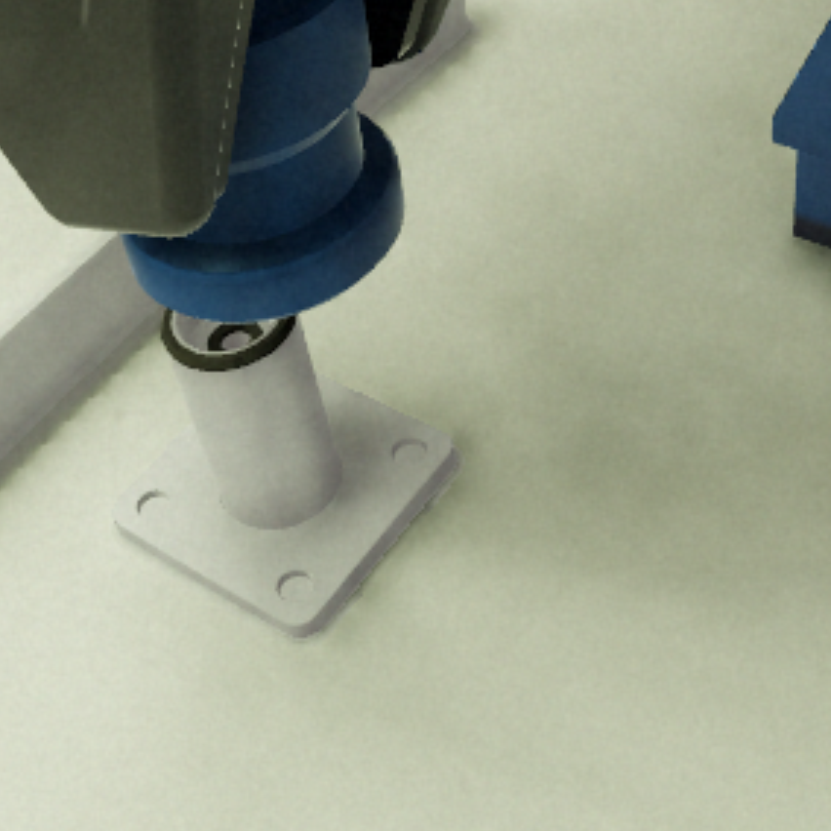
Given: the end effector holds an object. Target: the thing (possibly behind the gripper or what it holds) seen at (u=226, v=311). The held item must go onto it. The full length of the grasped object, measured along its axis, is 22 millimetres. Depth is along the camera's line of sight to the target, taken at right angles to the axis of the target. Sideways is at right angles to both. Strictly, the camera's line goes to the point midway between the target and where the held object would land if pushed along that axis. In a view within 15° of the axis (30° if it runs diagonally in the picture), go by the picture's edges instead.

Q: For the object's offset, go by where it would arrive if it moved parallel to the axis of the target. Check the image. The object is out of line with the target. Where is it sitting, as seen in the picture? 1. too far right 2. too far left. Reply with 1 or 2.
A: 1
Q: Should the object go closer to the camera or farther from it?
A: Farther
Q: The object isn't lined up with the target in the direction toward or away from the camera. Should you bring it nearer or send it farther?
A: Farther
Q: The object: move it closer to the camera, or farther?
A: Farther
